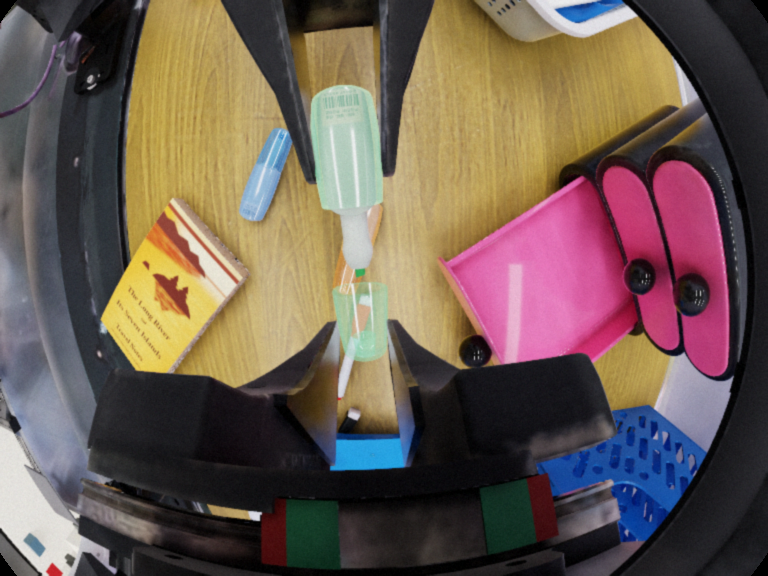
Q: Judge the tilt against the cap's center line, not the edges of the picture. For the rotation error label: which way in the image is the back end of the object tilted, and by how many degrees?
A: Left, 2°
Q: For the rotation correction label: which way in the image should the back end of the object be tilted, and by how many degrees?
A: Right, 2°
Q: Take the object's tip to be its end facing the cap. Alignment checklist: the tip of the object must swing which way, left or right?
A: left
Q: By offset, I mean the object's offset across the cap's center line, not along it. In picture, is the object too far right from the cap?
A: Yes
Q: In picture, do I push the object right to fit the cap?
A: No
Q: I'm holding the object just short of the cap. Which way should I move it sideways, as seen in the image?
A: Left.
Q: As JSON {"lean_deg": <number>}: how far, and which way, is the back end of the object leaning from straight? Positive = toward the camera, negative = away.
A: {"lean_deg": 3}
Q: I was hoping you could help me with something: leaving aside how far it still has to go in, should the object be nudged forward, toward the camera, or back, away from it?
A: forward
